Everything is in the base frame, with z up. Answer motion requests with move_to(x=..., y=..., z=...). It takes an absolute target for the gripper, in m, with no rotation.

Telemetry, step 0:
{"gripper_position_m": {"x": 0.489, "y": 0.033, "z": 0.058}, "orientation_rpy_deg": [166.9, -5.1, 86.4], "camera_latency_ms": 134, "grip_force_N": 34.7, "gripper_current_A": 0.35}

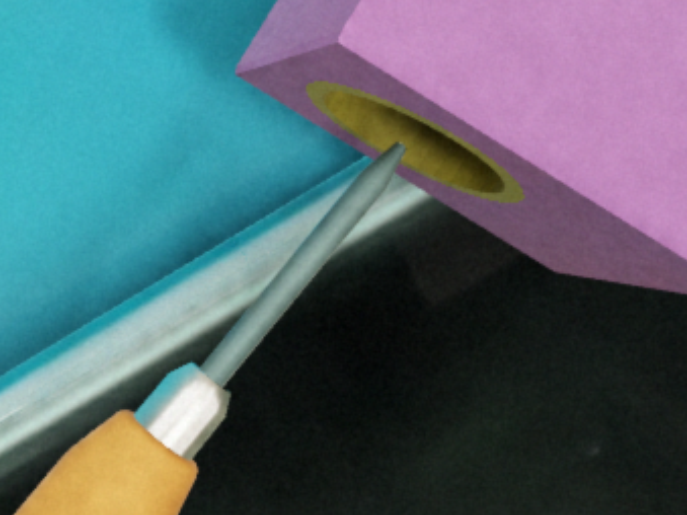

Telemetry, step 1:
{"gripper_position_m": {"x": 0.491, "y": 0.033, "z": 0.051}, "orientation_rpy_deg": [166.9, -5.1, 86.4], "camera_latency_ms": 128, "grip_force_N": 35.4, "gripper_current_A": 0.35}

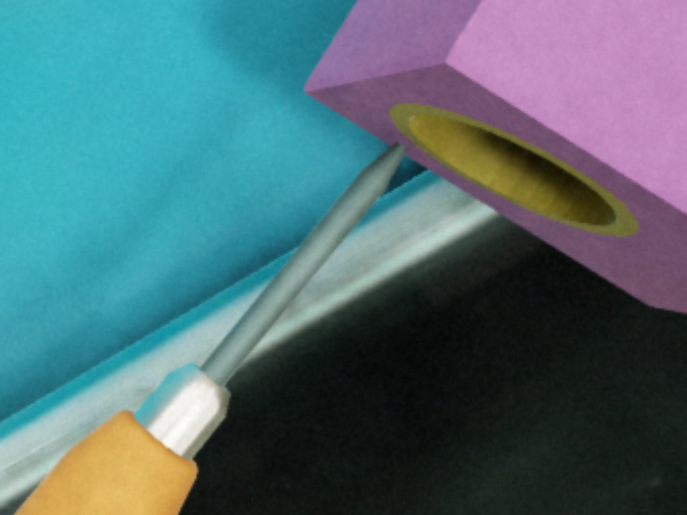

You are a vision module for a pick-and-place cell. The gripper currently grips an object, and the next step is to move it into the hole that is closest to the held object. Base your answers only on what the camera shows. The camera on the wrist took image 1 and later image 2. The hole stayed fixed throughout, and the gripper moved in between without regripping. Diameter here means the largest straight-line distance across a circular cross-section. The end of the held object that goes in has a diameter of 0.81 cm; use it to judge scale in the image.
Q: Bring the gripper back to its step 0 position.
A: move_to(x=0.489, y=0.033, z=0.058)
